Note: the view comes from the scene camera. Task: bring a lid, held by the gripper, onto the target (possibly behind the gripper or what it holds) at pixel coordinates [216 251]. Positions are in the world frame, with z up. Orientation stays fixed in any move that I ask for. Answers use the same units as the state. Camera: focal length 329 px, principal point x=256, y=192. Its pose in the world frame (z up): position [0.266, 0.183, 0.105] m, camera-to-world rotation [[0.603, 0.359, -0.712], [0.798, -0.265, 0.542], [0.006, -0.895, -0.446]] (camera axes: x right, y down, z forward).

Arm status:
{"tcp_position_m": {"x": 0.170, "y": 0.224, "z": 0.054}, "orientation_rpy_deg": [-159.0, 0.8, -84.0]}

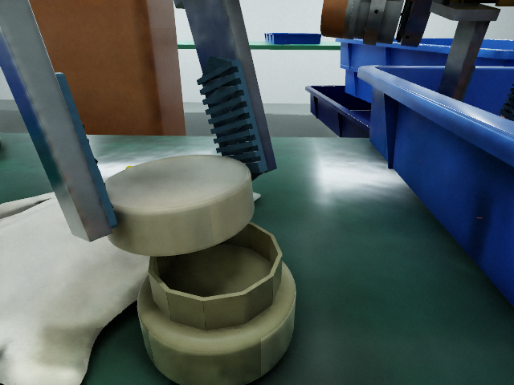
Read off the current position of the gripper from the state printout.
{"x": 0.170, "y": 0.224, "z": 0.054}

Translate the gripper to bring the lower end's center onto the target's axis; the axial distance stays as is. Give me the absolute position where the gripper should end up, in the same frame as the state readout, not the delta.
{"x": 0.185, "y": 0.228, "z": 0.054}
